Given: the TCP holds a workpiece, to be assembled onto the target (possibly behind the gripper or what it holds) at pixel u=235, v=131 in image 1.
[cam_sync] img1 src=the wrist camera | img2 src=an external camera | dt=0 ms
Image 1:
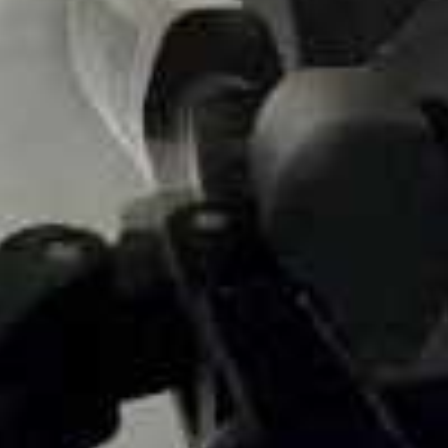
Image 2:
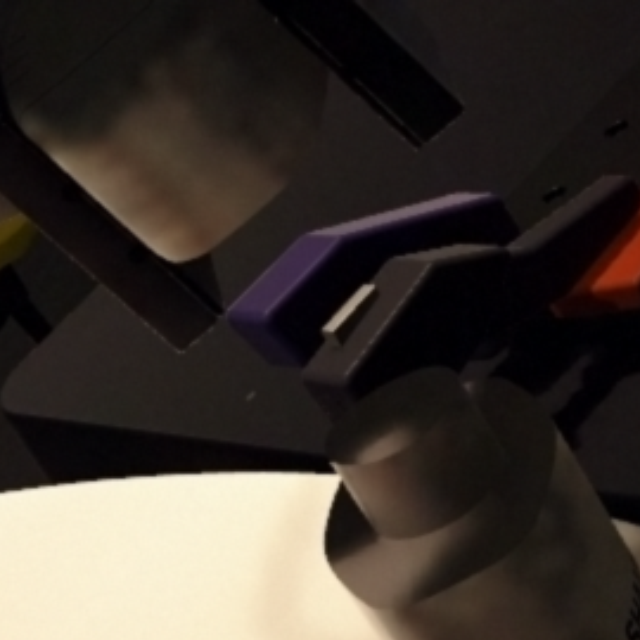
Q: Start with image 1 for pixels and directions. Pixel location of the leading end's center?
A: (330, 201)
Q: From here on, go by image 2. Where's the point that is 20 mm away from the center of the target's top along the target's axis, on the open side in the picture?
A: (305, 283)
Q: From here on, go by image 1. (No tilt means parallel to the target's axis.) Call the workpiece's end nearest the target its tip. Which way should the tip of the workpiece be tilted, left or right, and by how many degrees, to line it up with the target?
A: Left, 12 degrees
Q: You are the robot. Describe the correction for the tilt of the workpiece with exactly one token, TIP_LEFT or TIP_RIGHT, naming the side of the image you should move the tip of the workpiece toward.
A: TIP_LEFT
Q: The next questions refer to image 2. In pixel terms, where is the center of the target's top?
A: (391, 414)
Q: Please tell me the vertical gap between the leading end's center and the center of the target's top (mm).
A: 41.9
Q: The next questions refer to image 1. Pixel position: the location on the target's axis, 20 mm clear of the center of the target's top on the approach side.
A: (270, 163)
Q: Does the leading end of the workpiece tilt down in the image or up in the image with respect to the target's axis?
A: up
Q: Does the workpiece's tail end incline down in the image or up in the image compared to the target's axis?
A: down
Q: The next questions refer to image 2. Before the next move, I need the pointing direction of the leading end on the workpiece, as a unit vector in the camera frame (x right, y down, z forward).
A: [0.67, 0.57, 0.47]
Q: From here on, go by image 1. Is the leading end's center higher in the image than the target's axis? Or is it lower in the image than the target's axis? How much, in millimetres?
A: 0.6 mm higher
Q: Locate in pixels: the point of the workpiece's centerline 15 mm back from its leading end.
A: (349, 250)
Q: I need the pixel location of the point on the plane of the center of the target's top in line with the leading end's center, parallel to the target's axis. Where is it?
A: (246, 127)
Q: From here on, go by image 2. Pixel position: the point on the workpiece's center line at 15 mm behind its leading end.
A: (135, 37)
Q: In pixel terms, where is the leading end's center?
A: (225, 121)
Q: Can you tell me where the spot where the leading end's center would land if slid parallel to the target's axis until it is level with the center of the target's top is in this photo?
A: (407, 403)
